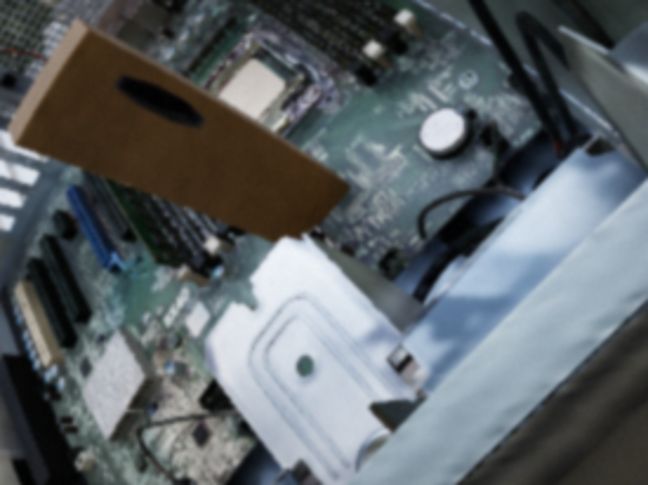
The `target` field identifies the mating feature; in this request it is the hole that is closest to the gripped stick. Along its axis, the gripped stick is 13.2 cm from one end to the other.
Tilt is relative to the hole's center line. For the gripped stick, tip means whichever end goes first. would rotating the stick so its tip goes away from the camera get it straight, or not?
yes
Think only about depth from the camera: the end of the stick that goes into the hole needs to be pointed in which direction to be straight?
Away from the camera
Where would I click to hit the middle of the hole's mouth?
(162, 102)
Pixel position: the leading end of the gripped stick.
(401, 401)
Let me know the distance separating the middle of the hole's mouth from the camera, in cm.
20.8 cm
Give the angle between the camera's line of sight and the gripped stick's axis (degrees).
76
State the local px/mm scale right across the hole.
3.3
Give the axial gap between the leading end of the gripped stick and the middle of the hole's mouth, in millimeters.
130.7
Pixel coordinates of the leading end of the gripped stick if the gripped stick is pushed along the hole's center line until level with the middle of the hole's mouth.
(153, 111)
